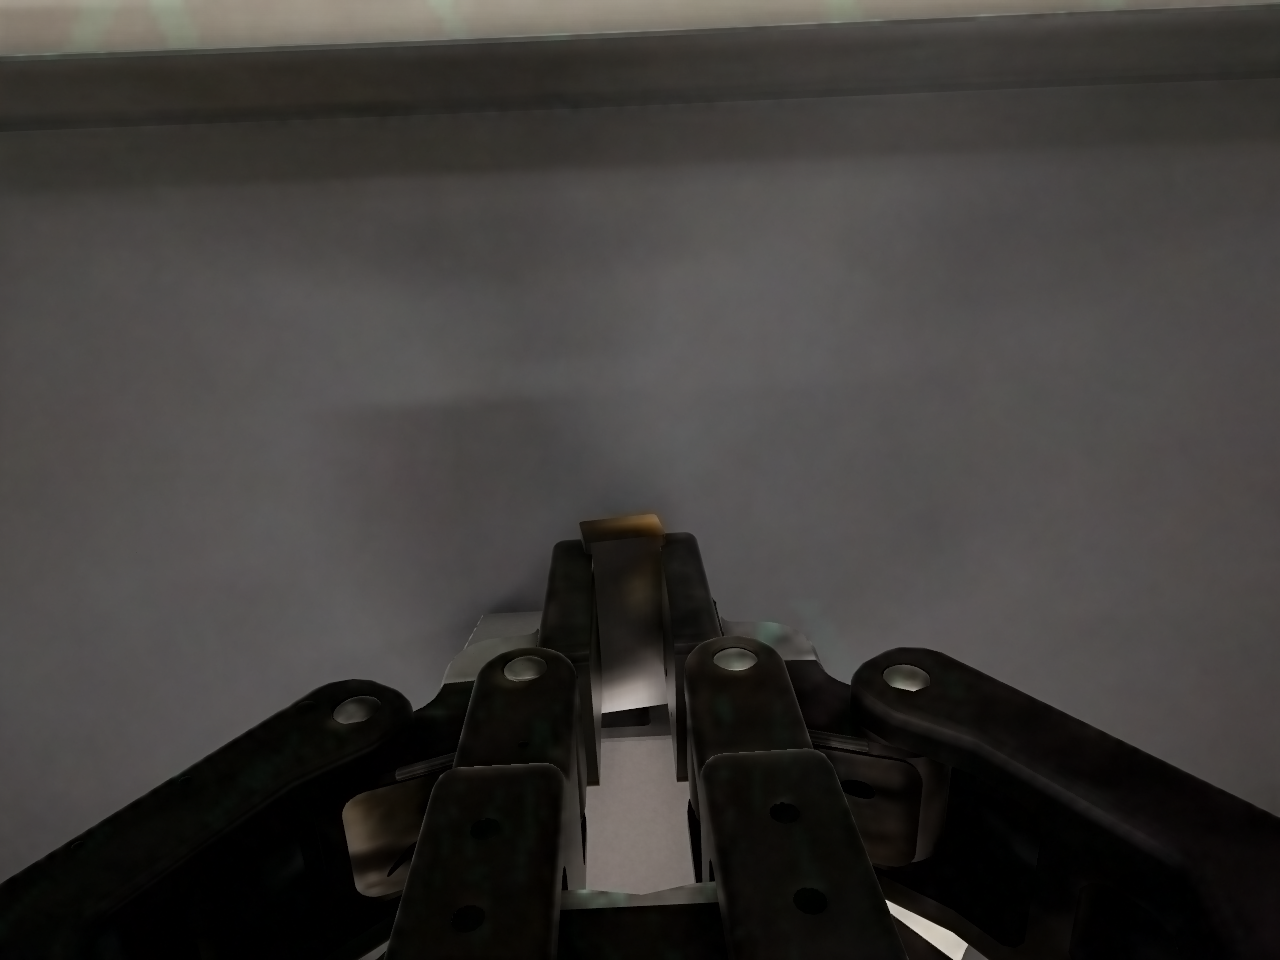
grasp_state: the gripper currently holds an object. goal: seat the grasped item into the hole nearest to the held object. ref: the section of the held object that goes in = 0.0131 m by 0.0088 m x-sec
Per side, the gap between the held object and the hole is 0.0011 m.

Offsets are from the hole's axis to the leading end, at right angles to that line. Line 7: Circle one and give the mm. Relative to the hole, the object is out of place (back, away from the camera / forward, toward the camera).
Forward, toward the camera, 2.8 mm
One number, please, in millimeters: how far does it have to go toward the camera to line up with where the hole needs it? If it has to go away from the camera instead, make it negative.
-2.8 mm
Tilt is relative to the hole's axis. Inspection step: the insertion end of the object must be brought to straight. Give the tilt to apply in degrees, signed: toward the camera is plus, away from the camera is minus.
11°
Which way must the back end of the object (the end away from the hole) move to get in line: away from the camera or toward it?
Away from the camera
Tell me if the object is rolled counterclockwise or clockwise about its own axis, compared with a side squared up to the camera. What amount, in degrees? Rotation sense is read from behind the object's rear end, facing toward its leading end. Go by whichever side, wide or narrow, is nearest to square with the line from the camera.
Counterclockwise, 8°
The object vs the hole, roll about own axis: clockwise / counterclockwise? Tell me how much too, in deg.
Counterclockwise, 10°
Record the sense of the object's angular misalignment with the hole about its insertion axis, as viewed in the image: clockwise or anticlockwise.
anticlockwise
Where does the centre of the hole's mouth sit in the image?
[607, 714]
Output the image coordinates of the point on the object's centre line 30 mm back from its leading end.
[622, 537]
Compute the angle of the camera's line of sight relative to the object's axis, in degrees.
56°
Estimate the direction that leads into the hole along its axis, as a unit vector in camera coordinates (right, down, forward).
[0.05, 0.99, 0.16]
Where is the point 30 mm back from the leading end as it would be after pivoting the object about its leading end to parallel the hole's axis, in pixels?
[620, 527]
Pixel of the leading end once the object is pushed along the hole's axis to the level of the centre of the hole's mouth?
[631, 719]
